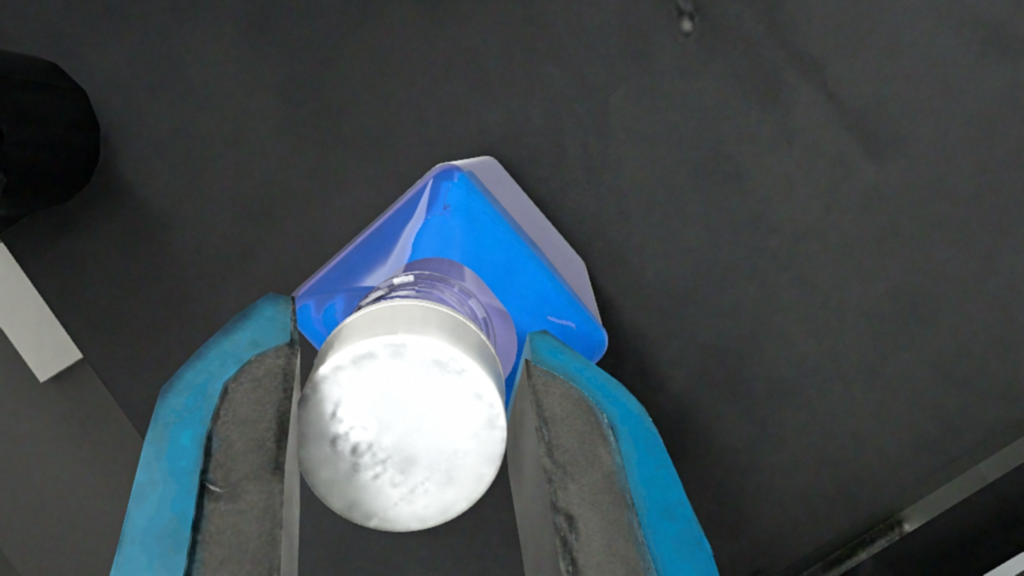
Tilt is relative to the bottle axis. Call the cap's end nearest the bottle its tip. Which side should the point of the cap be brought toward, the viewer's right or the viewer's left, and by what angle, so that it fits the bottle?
The viewer's right, 6.9°
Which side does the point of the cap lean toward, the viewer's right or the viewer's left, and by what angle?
The viewer's left, 6.9°
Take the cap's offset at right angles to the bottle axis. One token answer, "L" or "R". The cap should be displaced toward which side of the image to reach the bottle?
L
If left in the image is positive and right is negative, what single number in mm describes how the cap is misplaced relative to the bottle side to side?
-4.2 mm
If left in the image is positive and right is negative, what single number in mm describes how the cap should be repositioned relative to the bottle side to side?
+4.2 mm
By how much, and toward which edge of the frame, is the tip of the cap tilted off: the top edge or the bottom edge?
3.1° toward the top edge
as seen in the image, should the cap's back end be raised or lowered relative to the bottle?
it should be raised.
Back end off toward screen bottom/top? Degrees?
Toward screen bottom, 3.1°
